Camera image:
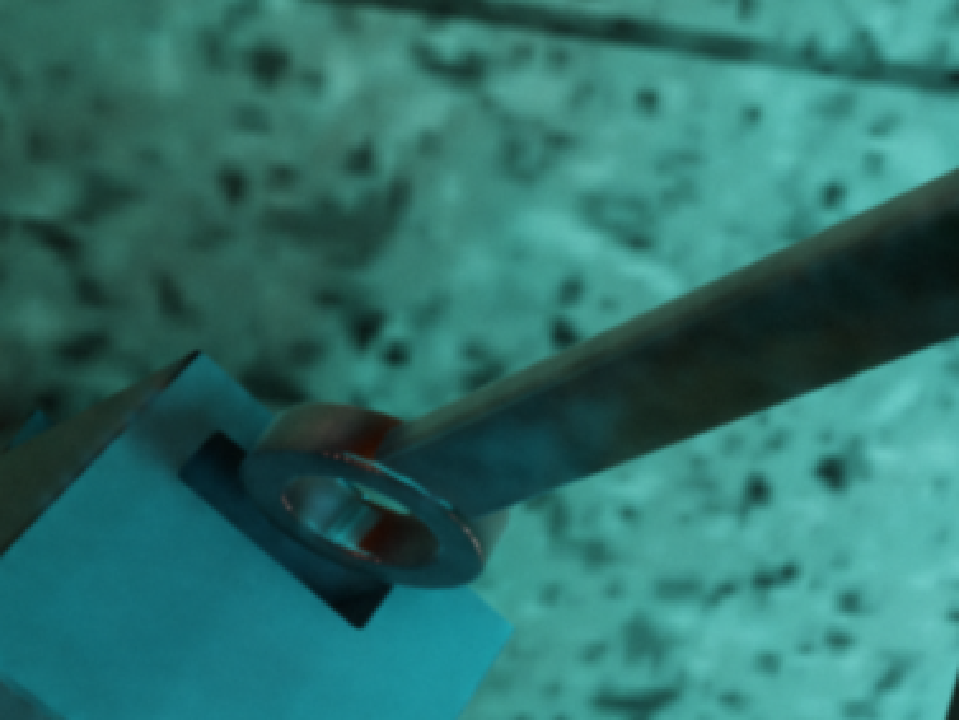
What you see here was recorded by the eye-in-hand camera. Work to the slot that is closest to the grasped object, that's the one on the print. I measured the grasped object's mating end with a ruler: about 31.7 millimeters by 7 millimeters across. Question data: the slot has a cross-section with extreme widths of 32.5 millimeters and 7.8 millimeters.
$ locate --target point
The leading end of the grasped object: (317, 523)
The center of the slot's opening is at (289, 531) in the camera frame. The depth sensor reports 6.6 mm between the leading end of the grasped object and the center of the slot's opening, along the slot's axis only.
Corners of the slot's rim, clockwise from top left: (218, 427), (396, 582), (360, 632), (174, 475)
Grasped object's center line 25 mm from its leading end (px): (414, 483)
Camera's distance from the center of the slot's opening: 26.3 cm
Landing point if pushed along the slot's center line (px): (289, 535)
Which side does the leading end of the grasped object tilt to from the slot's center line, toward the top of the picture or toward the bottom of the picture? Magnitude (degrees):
0°
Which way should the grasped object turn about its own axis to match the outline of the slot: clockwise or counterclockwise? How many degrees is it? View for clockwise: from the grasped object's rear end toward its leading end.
7° clockwise
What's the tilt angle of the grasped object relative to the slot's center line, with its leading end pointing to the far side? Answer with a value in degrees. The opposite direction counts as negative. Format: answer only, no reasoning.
5
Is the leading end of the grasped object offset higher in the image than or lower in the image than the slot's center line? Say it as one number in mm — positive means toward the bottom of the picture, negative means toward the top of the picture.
0.5
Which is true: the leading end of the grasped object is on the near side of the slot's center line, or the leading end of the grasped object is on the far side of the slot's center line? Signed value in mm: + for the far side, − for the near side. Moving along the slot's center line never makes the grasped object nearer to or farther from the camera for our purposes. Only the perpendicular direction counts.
-0.2
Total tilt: 5°
